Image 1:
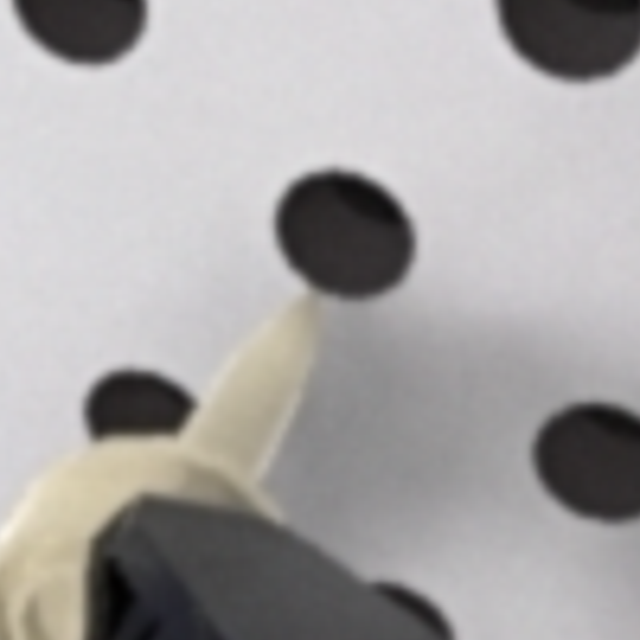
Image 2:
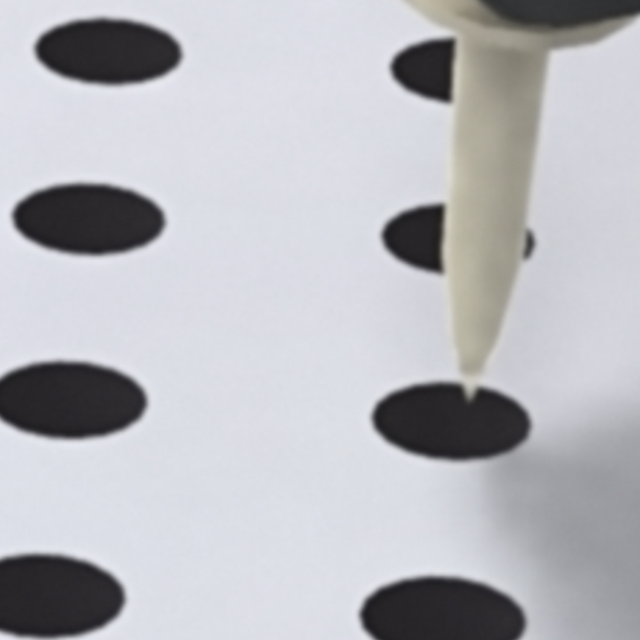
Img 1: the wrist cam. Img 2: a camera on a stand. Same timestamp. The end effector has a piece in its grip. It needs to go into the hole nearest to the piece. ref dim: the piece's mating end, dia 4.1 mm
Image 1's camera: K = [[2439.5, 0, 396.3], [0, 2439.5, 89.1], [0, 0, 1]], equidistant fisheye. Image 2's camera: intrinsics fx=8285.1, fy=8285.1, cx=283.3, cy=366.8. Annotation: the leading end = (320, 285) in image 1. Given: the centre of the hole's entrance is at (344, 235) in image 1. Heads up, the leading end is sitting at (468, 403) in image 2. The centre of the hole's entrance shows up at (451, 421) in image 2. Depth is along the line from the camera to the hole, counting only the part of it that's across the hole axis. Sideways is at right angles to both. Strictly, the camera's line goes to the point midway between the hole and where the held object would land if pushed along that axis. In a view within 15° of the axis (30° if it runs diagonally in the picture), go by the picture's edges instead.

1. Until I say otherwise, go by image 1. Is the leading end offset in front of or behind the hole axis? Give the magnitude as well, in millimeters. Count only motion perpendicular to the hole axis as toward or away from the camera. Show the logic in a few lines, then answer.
Image 1: leading end at (320, 285), hole at (344, 235)
Image 2: leading end at (468, 403), hole at (451, 421)
Let g be the gap along the axis, d the offset away from image 1's camera, and s the offset to the right in image 1
s ≈ 0.5 mm
In image 1 it looks 3.8 mm out along the axis: 0.56 g + 0.83 d = 3.8
In image 2 it looks 1.2 mm out along the axis: 0.87 g - 0.48 d + 0.1 s = 1.2
Solving: g = 2.8 mm, d = 2.7 mm
Final answer: 2.7 mm behind

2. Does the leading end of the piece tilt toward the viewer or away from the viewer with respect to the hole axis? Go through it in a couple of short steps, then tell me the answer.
Leading end at (320, 285)
20 mm back along its center line: (219, 457)
If it were straight, that would be at (221, 443)
The difference has a component of 13.4 px away from the viewer
At about 12.39 px/mm, that's 13.4 / 12.39 = 1.1 mm
Its rear end leans asin(1.1 / 20) = 3° that way, so its leading end points toward the viewer
Final answer: Toward
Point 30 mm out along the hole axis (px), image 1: (191, 475)
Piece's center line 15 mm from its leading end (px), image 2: (488, 199)
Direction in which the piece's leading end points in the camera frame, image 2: [-0.07, 0.85, 0.53]
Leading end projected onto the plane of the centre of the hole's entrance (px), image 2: (466, 442)
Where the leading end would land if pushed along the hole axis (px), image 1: (332, 266)

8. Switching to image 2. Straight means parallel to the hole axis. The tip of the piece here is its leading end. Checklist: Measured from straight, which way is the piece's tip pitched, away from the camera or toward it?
The tip is pitched 3° away from the camera.
